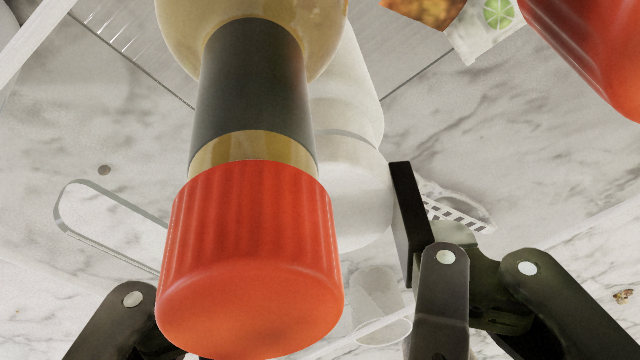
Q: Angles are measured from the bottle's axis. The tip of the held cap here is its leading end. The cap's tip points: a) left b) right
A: b

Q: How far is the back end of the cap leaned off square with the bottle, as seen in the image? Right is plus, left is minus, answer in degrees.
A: -4°

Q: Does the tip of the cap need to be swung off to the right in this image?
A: No.

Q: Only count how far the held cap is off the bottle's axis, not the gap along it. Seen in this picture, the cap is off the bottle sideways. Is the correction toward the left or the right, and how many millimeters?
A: Toward the right, 0.9 mm

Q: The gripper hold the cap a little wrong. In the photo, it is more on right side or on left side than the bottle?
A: Left side

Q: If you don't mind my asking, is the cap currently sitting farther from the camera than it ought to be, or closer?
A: farther

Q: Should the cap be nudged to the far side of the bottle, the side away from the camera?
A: No
